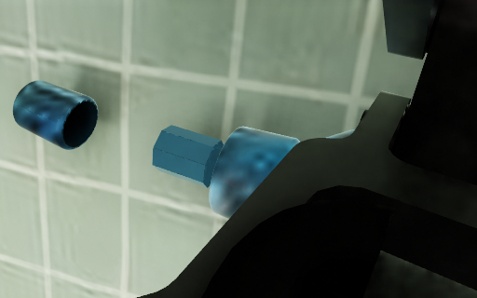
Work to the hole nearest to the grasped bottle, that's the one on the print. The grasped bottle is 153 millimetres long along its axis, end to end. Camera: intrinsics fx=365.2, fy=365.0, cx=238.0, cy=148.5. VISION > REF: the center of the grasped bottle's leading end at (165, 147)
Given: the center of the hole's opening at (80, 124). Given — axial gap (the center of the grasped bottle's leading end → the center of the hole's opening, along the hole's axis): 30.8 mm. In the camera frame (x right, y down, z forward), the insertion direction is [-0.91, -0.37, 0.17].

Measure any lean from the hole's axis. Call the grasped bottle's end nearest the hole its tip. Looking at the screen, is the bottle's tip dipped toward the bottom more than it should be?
Yes
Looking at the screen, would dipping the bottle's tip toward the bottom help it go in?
No
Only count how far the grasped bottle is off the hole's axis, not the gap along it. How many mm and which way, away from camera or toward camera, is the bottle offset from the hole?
3 mm toward the camera.
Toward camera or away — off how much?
3 mm toward the camera.
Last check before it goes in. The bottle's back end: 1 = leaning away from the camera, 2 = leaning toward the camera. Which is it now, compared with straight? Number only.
2
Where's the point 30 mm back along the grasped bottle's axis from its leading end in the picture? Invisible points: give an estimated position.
(256, 178)
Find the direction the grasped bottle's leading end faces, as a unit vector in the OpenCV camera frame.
[-0.92, -0.29, 0.27]
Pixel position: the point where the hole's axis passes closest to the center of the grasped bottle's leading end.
(163, 159)
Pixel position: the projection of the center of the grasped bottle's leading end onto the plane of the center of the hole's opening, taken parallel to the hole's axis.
(80, 112)
